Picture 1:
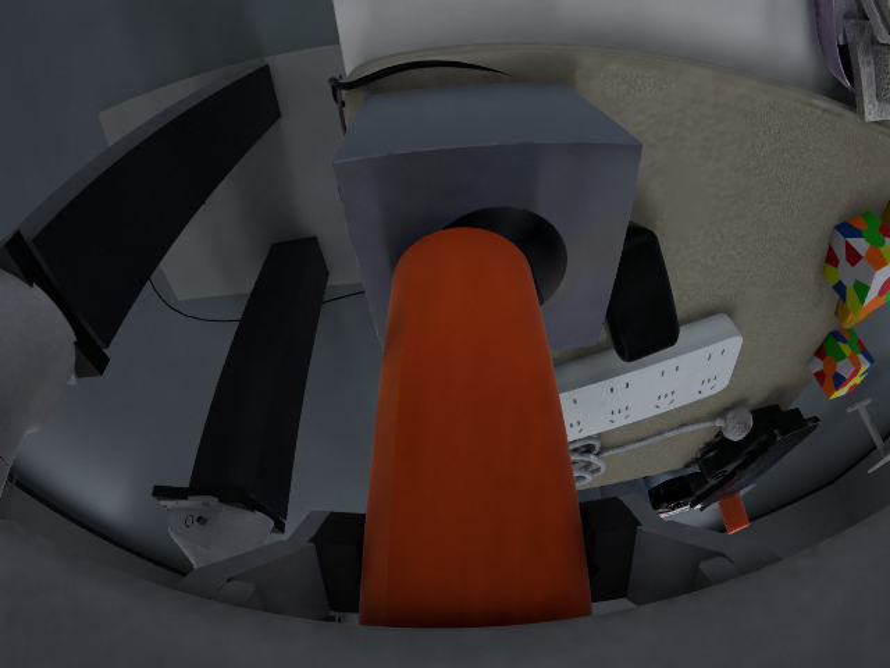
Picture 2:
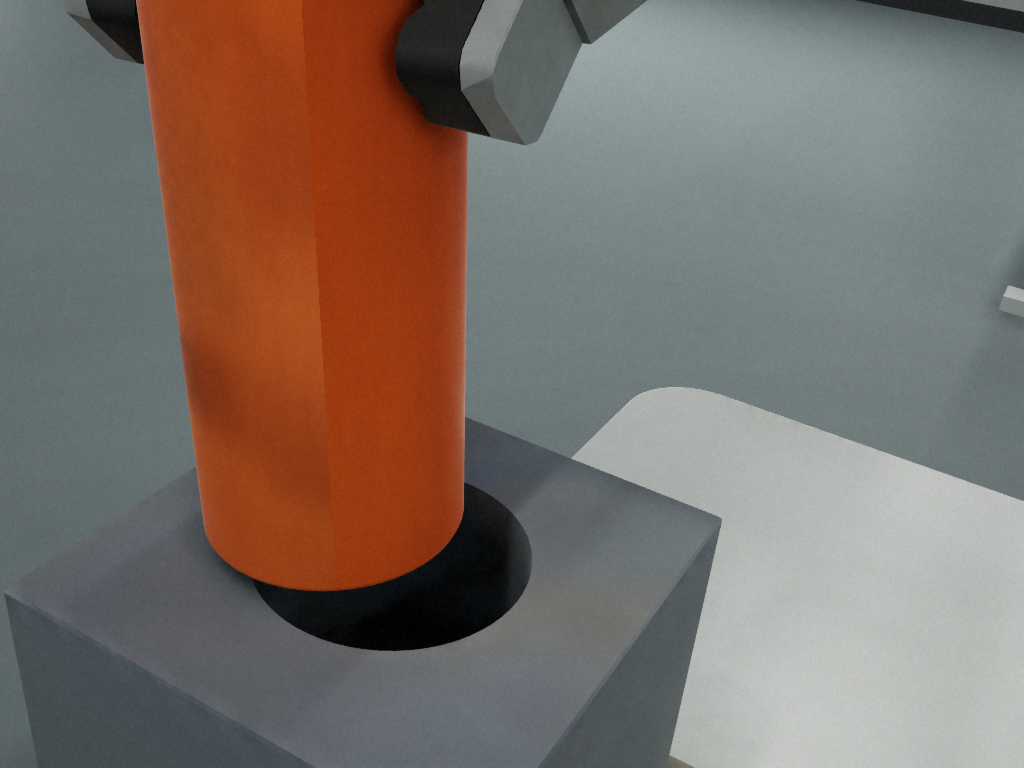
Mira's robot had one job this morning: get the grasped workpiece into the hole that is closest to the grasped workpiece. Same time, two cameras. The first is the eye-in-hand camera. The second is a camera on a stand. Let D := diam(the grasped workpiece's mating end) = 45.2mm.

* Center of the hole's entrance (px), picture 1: [496, 270]
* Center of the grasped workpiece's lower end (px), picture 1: [462, 284]
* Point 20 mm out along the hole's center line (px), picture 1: [506, 311]
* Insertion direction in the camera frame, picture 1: [-0.07, -0.72, 0.69]
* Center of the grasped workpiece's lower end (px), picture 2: [335, 509]
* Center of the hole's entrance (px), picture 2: [392, 551]
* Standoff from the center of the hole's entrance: 4 mm
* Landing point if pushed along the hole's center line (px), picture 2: [335, 528]
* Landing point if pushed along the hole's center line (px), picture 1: [461, 276]
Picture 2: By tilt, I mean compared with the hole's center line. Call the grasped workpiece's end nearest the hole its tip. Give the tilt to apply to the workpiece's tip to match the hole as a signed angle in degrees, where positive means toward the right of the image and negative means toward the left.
-3°
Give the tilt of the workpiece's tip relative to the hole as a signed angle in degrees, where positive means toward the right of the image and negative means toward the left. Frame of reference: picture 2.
+3°
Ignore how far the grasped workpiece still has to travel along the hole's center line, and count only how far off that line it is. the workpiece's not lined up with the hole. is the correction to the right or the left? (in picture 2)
to the right
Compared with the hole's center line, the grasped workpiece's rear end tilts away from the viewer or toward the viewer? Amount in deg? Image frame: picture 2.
2° away
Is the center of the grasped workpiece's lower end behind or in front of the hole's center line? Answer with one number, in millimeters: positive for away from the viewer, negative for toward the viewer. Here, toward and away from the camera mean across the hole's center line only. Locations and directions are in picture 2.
6
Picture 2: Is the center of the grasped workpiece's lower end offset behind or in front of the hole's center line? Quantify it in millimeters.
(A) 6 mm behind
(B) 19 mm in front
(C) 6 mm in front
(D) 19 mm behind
A
